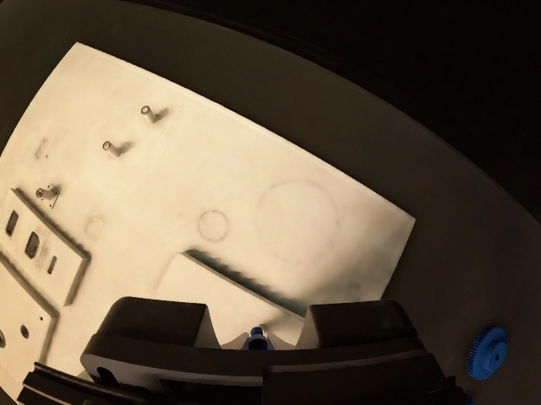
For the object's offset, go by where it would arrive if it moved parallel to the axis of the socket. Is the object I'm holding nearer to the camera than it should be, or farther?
It's nearer than it should be.
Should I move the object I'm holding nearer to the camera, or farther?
I should move it farther.
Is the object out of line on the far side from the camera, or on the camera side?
On the camera side, 2.1 mm.
